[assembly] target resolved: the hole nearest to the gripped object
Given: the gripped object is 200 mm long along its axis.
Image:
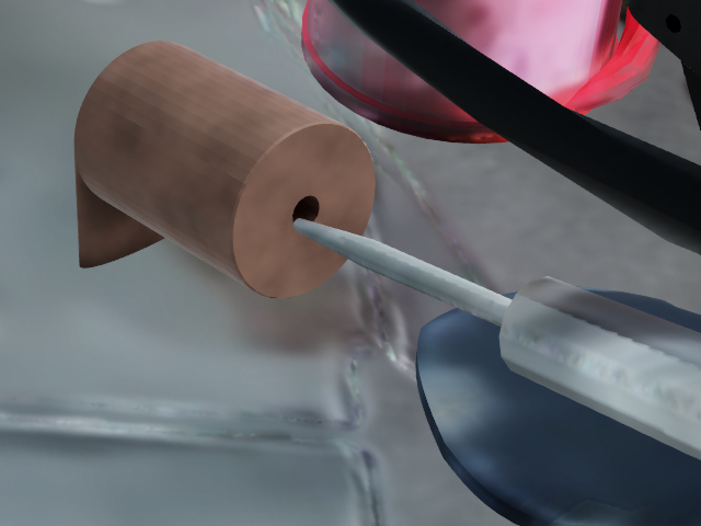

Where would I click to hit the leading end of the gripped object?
(298, 224)

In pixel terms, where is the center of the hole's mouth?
(306, 211)

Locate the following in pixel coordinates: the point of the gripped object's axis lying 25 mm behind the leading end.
(374, 256)

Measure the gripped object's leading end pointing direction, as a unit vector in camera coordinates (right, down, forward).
[-0.64, -0.28, 0.72]

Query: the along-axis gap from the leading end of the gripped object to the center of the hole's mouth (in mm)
2 mm

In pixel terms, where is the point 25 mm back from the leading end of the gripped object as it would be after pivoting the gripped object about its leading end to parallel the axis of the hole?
(376, 267)

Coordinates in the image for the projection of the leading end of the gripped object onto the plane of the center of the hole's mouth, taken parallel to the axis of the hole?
(293, 221)

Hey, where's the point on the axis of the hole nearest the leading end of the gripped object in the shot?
(311, 215)

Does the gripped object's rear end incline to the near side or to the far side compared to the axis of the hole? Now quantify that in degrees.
near side, 5 degrees

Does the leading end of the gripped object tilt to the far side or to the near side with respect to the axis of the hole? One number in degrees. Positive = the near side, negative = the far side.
-5

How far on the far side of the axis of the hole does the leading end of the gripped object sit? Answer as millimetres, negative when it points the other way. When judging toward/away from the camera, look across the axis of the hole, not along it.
-2

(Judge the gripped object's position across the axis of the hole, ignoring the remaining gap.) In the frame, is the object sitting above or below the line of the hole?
Below

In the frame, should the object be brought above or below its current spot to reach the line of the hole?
Above

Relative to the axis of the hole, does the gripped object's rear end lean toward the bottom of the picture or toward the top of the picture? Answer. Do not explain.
up

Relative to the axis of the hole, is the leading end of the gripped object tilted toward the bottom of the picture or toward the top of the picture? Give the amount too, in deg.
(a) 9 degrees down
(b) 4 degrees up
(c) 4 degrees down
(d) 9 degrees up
c
